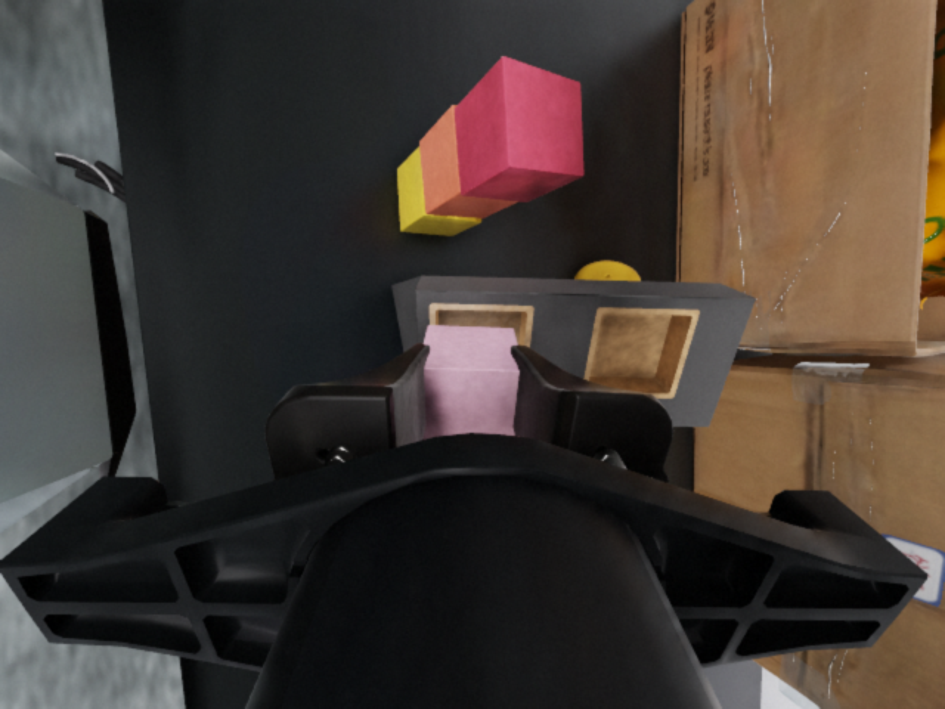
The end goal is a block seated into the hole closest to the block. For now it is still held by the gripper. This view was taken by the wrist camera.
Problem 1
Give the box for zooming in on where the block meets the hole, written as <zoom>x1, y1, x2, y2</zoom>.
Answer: <zoom>400, 280, 590, 470</zoom>
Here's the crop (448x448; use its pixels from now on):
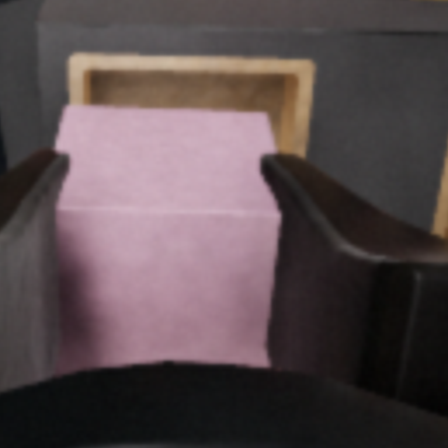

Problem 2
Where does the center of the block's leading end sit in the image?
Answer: [161, 195]

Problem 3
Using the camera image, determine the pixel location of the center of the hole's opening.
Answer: [186, 170]

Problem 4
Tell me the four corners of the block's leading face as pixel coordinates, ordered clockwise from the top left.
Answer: [61, 103], [268, 110], [250, 276], [65, 271]

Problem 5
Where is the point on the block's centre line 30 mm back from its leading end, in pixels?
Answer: [162, 299]

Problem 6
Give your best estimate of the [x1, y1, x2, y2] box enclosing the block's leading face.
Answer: [61, 103, 268, 276]

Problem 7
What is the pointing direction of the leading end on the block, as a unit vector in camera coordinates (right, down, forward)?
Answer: [-0.01, -0.50, 0.87]

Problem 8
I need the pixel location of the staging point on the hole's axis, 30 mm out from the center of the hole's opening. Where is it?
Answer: [191, 252]

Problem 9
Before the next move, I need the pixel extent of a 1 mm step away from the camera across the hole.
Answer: 4.9

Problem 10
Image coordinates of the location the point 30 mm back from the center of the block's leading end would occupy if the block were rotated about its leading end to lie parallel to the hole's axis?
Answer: [161, 286]

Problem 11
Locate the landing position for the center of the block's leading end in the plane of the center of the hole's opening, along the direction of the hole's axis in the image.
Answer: [161, 177]

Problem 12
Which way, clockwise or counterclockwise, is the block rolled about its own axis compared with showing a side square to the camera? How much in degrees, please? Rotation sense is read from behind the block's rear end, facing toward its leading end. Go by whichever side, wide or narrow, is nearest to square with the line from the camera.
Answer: clockwise, 3°

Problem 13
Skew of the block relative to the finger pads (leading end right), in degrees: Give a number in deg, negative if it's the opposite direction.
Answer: 0

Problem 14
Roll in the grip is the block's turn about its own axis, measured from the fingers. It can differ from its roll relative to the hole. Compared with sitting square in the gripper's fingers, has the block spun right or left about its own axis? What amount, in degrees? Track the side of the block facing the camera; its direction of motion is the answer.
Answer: 0°

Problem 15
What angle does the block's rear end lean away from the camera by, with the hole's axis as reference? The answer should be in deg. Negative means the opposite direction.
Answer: +4

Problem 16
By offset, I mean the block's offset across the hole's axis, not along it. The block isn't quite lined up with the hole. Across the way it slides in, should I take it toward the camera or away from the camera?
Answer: toward

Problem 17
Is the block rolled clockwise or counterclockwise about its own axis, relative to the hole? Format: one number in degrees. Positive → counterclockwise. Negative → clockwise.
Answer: -1
